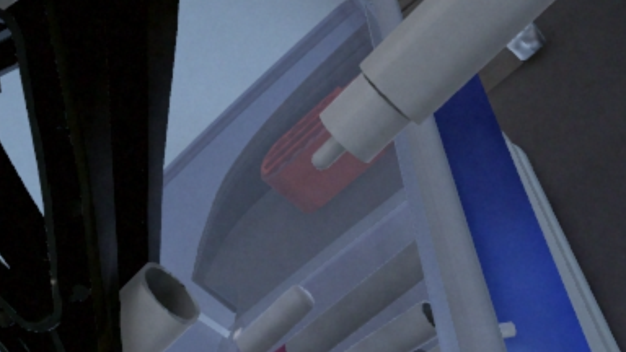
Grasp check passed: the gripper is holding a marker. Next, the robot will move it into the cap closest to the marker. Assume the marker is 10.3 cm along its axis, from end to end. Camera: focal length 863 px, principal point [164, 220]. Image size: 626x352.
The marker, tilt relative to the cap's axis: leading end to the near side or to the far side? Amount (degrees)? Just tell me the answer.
far side, 1 degree

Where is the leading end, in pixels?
[314, 166]

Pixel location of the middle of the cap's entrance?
[170, 293]

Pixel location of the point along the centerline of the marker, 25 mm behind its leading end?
[439, 46]

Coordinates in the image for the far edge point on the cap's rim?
[180, 283]

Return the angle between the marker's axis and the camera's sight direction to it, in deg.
77 degrees

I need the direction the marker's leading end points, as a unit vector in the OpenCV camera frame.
[-0.64, 0.66, 0.39]

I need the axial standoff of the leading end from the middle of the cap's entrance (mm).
31.8 mm

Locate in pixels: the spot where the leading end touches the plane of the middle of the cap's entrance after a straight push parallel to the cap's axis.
[179, 297]

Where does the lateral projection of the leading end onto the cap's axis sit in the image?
[306, 160]
